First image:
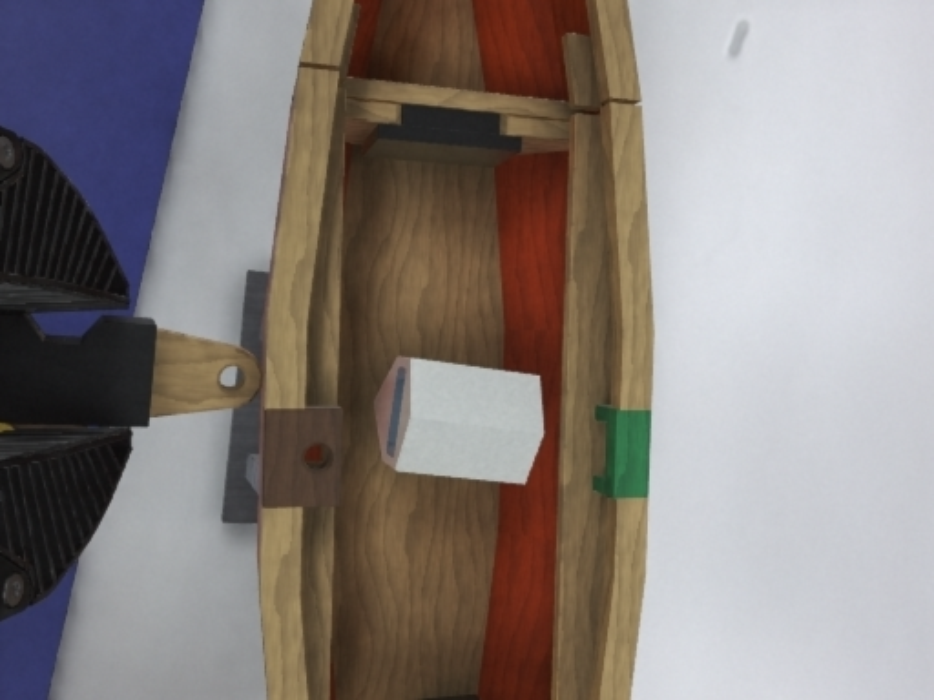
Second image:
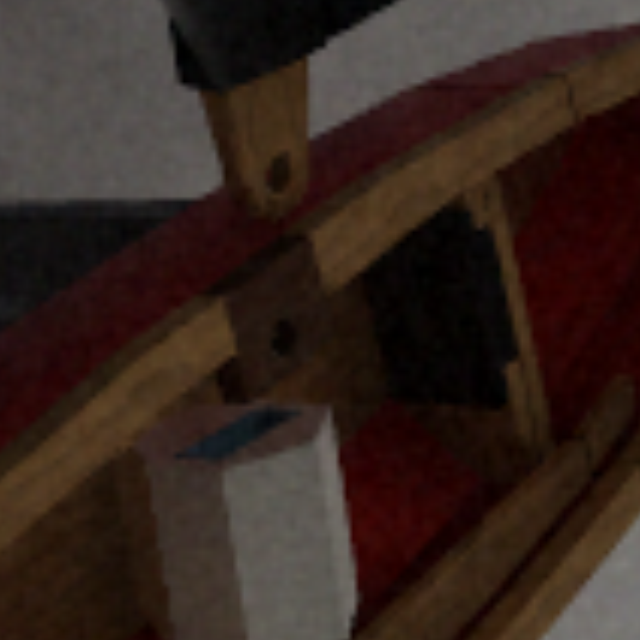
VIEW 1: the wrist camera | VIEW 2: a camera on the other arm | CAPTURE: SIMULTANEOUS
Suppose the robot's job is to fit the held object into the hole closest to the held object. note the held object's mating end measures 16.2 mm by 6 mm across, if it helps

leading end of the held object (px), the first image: (260, 377)
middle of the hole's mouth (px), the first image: (396, 411)
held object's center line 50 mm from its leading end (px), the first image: (16, 365)
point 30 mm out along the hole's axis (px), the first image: (275, 396)
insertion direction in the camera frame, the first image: [0.95, 0.14, 0.29]
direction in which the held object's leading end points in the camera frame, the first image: [0.91, 0.06, 0.40]
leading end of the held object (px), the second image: (273, 213)
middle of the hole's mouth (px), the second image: (238, 433)
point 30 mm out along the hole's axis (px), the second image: (206, 252)
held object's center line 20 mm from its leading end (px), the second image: (256, 89)
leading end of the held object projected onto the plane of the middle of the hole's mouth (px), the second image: (310, 428)
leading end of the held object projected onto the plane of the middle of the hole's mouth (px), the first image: (408, 396)
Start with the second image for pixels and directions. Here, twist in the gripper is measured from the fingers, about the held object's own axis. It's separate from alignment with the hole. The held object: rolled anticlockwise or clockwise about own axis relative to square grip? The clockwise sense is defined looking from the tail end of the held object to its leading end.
clockwise
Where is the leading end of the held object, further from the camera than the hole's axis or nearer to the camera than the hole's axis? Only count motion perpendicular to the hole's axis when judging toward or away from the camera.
nearer
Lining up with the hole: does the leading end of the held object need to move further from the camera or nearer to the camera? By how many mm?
further, 4.1 mm
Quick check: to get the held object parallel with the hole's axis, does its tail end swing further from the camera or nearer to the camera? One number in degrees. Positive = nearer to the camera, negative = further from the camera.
-7.7
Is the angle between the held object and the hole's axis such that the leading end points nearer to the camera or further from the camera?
further
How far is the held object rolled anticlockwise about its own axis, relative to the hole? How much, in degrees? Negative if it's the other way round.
-8.6
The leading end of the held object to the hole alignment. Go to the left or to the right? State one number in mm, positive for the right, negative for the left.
-11.3
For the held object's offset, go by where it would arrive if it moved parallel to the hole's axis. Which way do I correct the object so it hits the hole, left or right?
left
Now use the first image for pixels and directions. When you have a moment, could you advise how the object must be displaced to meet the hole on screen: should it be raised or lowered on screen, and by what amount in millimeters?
Lowered, 4.0 mm
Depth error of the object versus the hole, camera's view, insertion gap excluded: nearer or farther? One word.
nearer
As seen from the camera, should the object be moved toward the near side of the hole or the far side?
far
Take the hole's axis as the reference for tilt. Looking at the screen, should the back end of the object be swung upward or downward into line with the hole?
upward
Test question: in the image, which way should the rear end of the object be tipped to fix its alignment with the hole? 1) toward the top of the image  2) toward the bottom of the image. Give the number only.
1
